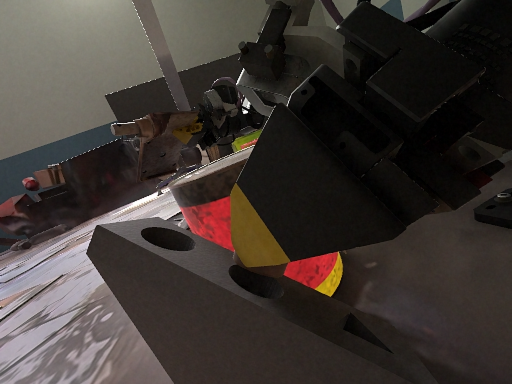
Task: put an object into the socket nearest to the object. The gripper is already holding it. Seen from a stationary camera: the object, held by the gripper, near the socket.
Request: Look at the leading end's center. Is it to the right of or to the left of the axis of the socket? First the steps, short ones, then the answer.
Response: Leading end at [257, 267], socket at [256, 279]
Gap along the axis ≈ 6.5 mm
Pushed straight in, it lands at [253, 278]
Its miss has a component of 3.2 px to the left
Scale that way ≈ 1.81 px/mm
Offset = 3.2 / 1.81 = 1.8 mm
=> left
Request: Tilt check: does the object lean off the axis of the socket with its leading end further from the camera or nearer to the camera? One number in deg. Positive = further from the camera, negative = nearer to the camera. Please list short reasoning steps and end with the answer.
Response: If it were straight, the object would be seen about 70° from end-on
It's seen about 78° from end-on
Its tail end leans 78 - 70 = 8° further from the camera, so its leading end points nearer to the camera
=> -8
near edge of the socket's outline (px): [251, 293]
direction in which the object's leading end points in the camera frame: [-0.30, 0.95, -0.12]
